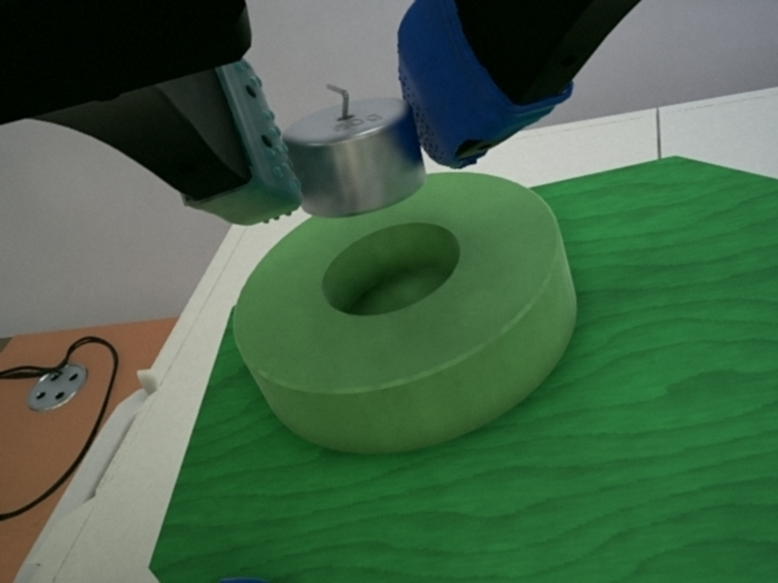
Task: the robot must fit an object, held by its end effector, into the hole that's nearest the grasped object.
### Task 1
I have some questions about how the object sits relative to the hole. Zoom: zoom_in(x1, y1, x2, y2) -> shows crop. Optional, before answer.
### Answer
zoom_in(140, 20, 560, 440)
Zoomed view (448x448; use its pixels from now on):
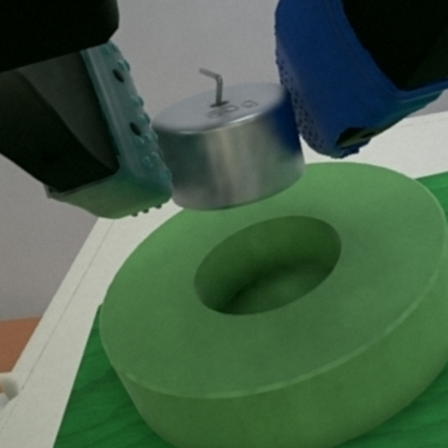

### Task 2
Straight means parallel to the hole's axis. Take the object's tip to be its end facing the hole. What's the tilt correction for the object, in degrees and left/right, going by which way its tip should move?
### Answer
7° right

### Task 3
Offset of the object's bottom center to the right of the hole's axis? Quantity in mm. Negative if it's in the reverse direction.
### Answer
+0.6

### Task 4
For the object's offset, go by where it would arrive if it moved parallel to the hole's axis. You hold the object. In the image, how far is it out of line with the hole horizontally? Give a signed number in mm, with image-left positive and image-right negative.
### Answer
-0.6 mm

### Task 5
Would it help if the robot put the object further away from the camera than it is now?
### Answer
No

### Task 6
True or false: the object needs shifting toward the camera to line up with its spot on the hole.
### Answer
True

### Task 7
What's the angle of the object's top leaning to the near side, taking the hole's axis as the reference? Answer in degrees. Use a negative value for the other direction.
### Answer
-10

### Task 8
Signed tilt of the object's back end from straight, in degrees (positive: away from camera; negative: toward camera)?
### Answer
+10°
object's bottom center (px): (239, 184)
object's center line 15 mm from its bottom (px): (218, 103)
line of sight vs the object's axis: 71°
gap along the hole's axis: 16.9 mm
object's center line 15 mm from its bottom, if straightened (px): (210, 111)
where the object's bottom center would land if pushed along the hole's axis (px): (267, 257)
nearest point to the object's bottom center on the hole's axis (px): (237, 189)
